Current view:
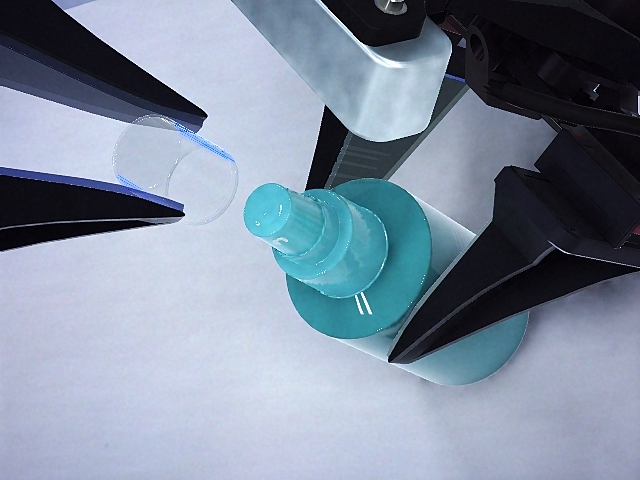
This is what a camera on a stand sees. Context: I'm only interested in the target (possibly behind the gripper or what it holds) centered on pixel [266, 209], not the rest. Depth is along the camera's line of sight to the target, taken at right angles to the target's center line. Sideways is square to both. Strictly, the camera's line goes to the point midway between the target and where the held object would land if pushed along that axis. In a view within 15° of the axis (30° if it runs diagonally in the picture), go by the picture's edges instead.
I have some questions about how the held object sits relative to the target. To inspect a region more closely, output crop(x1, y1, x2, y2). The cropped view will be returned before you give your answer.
crop(110, 70, 330, 290)
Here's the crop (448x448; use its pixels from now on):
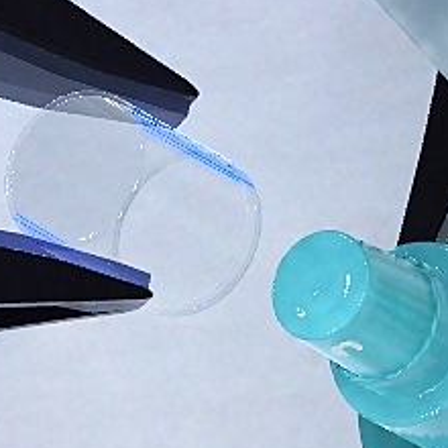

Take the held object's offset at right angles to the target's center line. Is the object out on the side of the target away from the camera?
Yes

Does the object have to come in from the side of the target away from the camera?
Yes

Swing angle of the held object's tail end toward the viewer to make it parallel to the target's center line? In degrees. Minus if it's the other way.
-3

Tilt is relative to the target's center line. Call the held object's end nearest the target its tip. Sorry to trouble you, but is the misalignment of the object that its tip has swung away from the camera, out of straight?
Yes

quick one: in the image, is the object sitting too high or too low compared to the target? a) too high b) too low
b

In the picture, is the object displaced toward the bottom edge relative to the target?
Yes
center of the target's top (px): (317,283)
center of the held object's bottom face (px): (187,234)
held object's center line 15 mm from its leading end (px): (120,195)
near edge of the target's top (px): (359,306)
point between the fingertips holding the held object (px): (163,203)
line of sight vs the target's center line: 37°
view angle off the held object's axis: 37°
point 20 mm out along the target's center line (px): (229,235)
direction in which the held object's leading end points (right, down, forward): [0.46, 0.27, 0.85]
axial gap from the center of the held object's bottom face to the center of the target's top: 25 mm
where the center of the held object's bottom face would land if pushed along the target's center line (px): (298,294)
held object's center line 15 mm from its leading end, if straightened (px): (114,195)
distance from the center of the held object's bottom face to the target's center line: 3 mm
